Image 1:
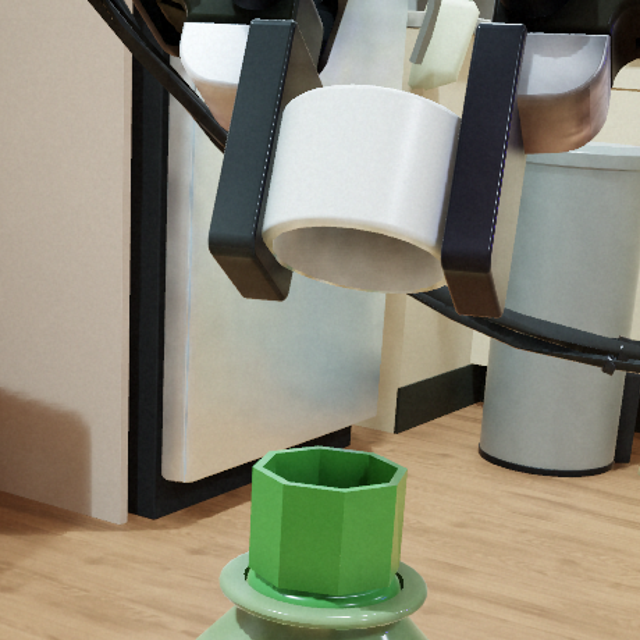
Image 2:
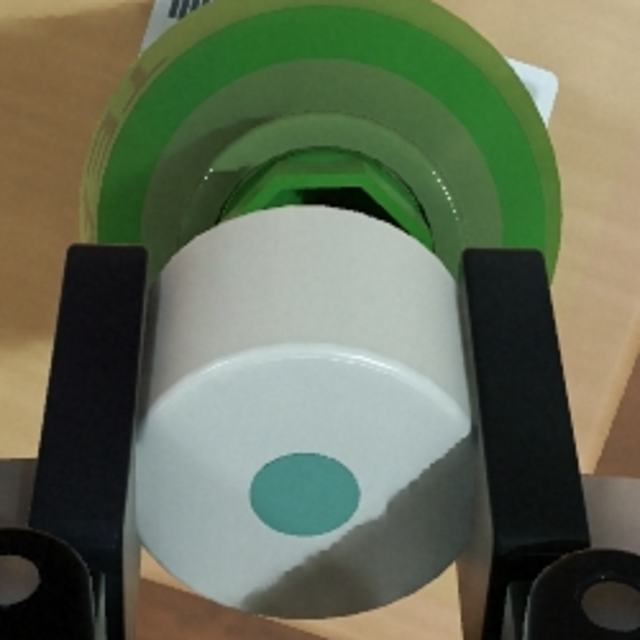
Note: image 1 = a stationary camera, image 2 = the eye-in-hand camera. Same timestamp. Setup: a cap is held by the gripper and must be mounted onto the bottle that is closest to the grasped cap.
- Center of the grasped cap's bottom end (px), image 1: (358, 260)
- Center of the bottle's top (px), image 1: (331, 467)
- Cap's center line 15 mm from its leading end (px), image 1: (374, 165)
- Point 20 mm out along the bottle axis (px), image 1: (339, 342)
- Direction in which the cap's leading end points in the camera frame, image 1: [-0.16, 0.98, -0.12]
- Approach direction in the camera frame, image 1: [-0.06, 0.94, 0.33]
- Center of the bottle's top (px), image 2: (323, 282)
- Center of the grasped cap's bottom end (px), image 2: (304, 340)
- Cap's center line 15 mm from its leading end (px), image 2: (304, 449)
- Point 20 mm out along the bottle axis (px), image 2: (325, 313)
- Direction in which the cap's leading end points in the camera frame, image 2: [0.03, -0.59, 0.80]
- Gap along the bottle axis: 32 mm
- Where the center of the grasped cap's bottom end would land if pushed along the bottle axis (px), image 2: (304, 285)
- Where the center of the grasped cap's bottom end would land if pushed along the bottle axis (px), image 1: (344, 468)
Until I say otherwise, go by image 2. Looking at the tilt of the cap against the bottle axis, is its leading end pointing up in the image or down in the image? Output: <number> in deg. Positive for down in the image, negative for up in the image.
-27.1
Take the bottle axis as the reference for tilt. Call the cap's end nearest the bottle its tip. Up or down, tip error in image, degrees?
Up 27.1°
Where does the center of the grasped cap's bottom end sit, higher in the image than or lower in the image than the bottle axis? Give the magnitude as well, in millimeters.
0 mm
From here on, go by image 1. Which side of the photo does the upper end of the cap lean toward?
The right.
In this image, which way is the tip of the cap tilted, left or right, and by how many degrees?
Left, 5.6 degrees
